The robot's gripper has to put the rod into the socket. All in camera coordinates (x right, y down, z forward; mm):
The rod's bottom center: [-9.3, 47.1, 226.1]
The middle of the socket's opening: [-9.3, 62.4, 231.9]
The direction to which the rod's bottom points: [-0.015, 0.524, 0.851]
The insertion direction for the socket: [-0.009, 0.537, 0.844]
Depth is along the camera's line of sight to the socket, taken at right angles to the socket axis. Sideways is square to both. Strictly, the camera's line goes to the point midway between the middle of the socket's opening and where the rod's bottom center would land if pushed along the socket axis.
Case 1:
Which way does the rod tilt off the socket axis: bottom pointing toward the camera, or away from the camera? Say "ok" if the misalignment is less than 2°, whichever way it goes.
ok
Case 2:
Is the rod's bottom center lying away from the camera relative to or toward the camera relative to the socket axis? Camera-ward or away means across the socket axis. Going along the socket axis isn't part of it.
away
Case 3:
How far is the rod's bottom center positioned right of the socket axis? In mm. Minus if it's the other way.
0.8
